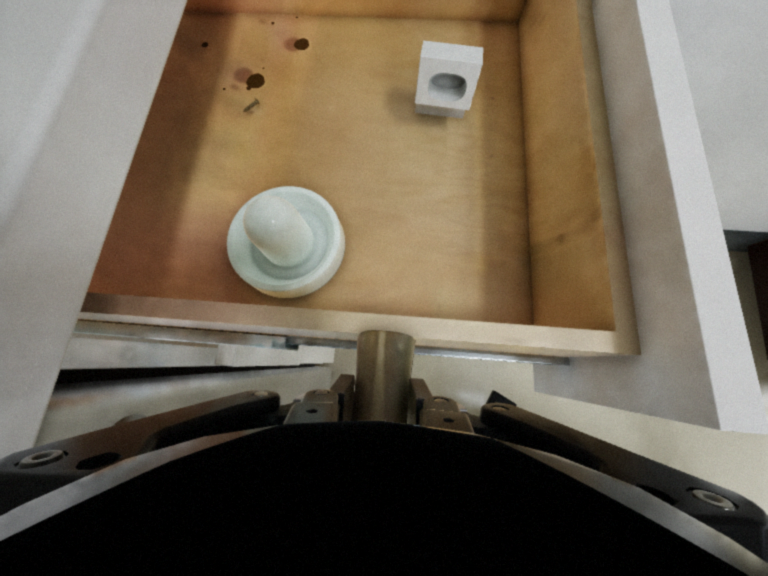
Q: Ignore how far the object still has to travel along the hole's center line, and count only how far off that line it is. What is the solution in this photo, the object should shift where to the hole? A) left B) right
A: B

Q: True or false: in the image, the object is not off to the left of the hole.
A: False

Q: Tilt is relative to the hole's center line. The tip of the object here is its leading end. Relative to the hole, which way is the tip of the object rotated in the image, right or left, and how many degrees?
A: Left, 4.4 degrees

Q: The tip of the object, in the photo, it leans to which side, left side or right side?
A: left

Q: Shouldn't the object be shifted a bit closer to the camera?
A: Yes

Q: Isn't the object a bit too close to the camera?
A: No

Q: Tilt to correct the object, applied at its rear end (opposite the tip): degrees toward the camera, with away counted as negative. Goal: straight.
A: -13.1°

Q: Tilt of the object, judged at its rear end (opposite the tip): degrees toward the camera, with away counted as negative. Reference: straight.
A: 13.1°
